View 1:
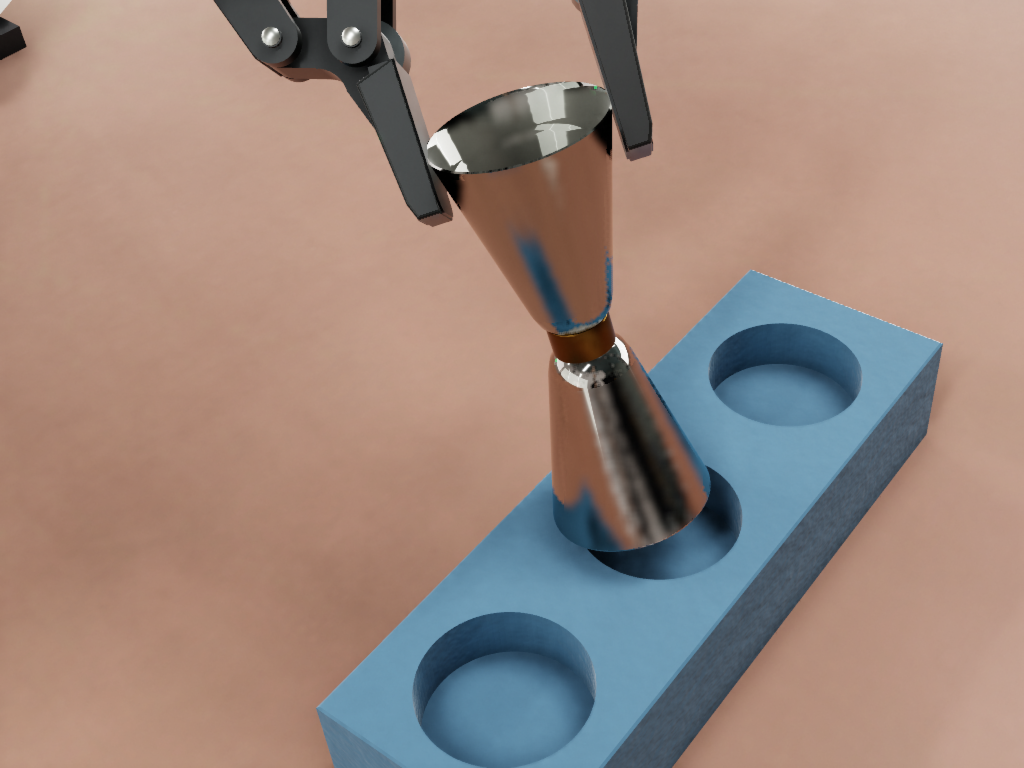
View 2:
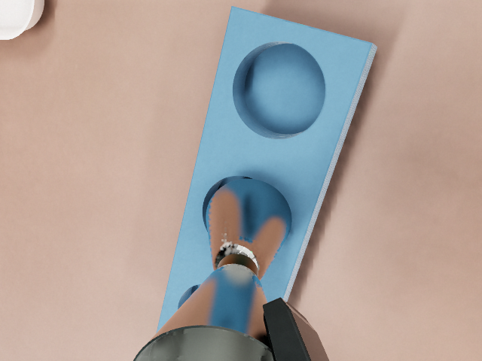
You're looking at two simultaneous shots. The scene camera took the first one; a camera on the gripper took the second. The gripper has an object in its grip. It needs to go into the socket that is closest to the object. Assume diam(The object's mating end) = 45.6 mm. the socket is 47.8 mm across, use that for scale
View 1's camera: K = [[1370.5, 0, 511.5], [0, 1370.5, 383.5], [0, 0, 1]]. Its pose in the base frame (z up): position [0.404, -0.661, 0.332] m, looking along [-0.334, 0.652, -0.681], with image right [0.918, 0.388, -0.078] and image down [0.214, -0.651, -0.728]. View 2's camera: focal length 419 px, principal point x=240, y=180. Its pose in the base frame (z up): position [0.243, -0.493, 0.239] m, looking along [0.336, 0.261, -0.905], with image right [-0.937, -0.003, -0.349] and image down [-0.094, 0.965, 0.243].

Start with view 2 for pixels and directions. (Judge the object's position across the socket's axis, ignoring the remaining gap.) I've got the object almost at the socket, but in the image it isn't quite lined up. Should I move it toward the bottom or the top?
bottom

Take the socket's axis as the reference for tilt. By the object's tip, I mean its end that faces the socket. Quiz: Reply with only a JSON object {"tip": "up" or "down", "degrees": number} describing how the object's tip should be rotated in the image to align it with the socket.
{"tip": "down", "degrees": 4}

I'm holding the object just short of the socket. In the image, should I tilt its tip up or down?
Down

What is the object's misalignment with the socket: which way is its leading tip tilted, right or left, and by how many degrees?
Left, 15 degrees

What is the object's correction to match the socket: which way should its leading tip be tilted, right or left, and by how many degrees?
Right, 15 degrees
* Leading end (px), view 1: x=631, y=496
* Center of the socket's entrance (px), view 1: x=658, y=514
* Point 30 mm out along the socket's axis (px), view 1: x=657, y=441
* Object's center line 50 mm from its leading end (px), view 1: x=587, y=353
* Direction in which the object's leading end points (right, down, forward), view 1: [0.28, 0.80, 0.53]
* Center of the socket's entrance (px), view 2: x=241, y=217
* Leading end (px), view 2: x=248, y=219
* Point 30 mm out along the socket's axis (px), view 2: x=220, y=237
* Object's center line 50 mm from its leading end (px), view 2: x=238, y=268
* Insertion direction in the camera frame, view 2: [0.35, -0.24, 0.90]
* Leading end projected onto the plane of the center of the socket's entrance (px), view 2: x=253, y=214
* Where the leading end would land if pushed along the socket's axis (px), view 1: x=631, y=515
